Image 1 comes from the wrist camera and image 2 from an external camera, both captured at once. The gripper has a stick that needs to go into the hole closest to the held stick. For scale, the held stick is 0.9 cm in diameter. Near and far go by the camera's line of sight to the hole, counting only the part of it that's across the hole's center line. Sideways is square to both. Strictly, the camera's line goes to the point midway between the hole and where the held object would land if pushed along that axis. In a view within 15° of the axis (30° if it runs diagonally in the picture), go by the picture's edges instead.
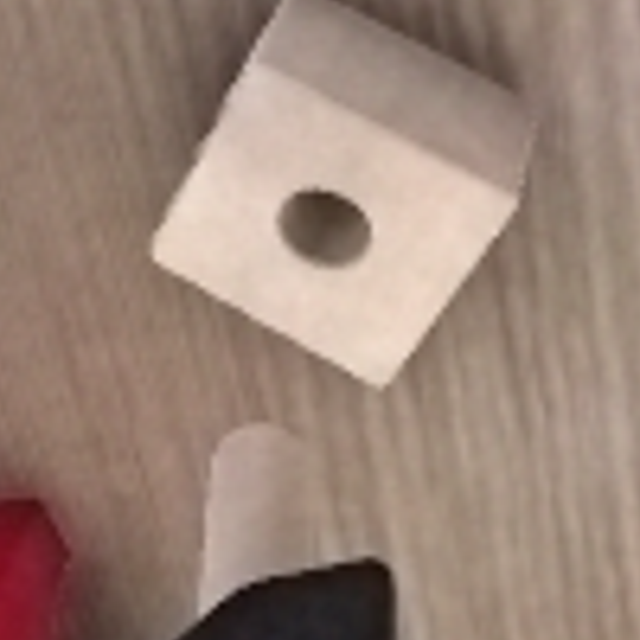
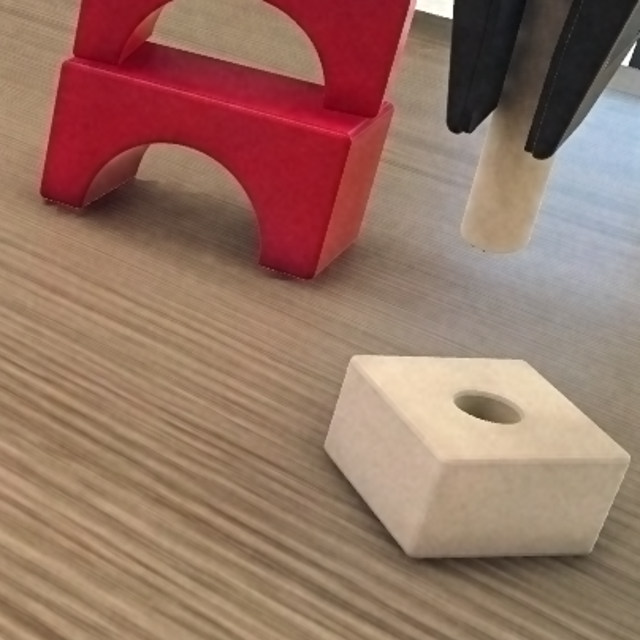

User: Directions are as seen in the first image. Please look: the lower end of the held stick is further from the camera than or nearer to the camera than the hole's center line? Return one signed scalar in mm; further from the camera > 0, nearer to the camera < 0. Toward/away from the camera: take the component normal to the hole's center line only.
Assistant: +7.5

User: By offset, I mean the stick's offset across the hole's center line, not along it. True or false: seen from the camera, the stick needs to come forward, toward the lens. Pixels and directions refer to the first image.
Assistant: True

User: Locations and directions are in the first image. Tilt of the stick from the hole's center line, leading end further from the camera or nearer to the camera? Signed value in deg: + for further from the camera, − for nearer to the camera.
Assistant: +9

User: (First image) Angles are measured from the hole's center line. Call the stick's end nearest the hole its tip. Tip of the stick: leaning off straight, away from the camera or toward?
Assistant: Away

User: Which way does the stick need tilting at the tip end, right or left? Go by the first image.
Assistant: Right
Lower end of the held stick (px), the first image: [262, 462]
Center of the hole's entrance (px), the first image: [322, 231]
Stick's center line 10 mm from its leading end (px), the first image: [258, 546]
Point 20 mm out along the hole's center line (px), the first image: [269, 373]
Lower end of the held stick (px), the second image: [494, 236]
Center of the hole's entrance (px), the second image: [489, 405]
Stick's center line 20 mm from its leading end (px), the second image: [531, 108]
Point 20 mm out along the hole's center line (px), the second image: [535, 278]
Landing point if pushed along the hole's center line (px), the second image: [444, 381]
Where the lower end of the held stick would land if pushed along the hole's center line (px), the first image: [322, 291]
